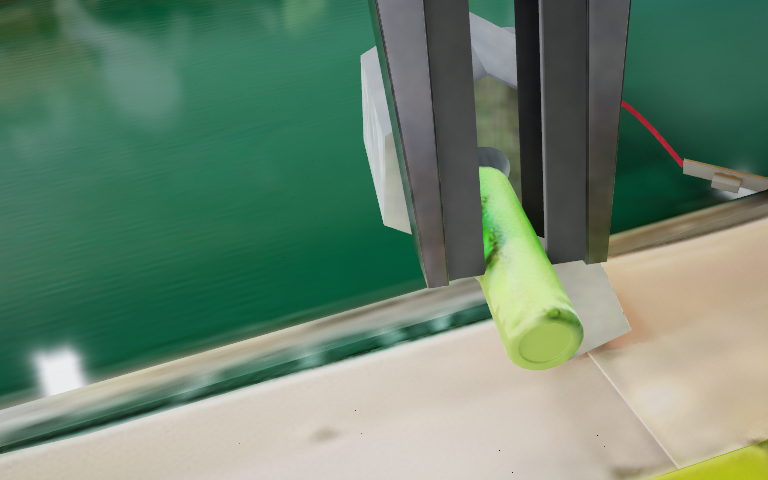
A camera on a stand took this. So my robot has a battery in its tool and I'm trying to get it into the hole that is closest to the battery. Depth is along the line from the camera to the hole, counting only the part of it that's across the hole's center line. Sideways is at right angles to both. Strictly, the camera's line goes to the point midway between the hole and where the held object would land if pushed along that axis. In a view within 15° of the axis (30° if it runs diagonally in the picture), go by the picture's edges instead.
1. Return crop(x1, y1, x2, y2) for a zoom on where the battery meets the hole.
crop(310, 70, 610, 370)
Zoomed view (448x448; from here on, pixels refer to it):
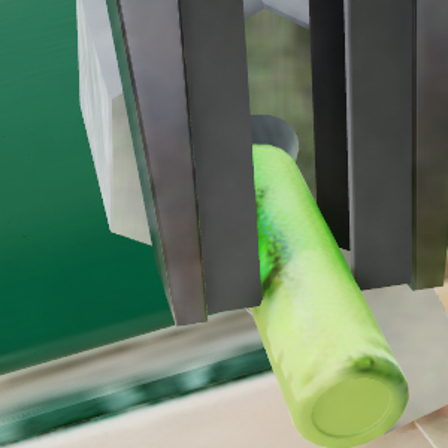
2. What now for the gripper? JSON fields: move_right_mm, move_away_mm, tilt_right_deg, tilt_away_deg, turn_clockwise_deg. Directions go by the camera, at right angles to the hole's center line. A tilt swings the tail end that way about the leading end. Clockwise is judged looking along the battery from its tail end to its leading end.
{"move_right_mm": 1.5, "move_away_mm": -3.8, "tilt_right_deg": -1, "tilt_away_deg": 4, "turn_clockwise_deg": 0}
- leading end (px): [252, 181]
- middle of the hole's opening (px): [251, 155]
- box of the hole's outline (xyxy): [204, 114, 298, 193]
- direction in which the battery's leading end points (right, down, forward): [-0.13, -0.59, 0.80]
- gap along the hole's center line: 1.6 mm
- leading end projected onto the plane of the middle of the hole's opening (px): [250, 175]
